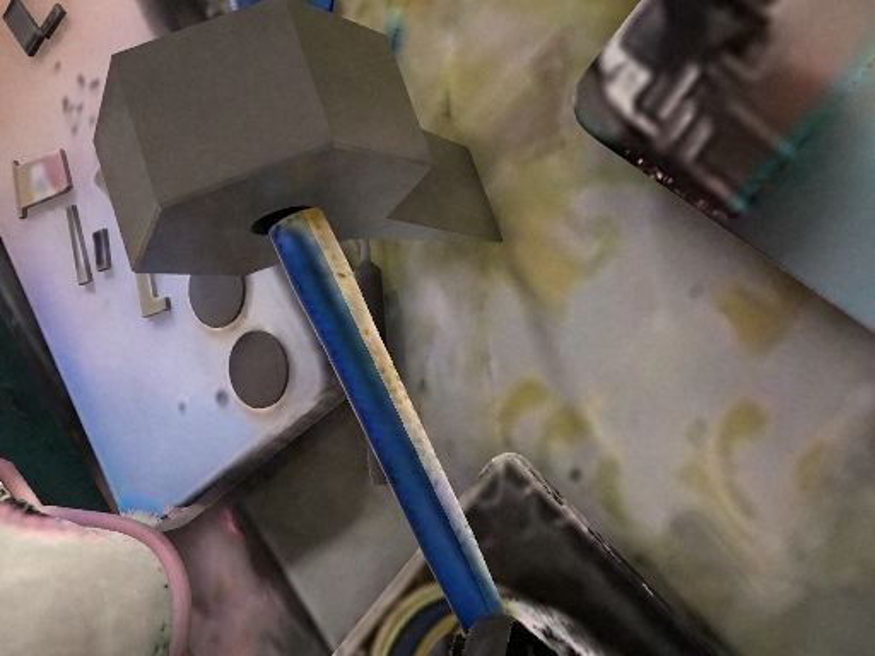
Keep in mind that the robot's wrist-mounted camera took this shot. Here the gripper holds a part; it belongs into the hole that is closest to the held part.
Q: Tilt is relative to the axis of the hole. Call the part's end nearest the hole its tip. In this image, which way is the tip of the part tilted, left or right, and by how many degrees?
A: Left, 6.8 degrees
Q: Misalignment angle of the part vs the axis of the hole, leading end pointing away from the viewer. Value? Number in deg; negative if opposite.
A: -3.0
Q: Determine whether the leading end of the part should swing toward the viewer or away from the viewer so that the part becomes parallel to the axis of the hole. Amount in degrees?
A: Away, 3.0°
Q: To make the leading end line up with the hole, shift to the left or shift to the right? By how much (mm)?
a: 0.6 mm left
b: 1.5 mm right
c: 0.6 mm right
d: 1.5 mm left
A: d
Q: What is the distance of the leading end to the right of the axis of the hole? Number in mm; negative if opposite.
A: 1.5
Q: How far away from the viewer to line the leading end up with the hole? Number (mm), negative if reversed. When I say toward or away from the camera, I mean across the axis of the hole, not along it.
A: 7.2
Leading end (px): [294, 221]
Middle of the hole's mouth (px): [283, 220]
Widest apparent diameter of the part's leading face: 57 px
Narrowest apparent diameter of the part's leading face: 15 px
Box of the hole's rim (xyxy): [250, 205, 316, 235]
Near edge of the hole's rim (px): [279, 209]
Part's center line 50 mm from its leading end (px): [451, 552]
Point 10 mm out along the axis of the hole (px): [304, 283]
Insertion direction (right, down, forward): [-0.33, -0.93, 0.17]
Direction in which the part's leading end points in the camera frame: [-0.43, -0.89, 0.10]
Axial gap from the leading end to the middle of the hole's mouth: 3.1 mm
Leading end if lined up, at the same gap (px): [289, 239]
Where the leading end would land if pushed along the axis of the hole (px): [288, 201]
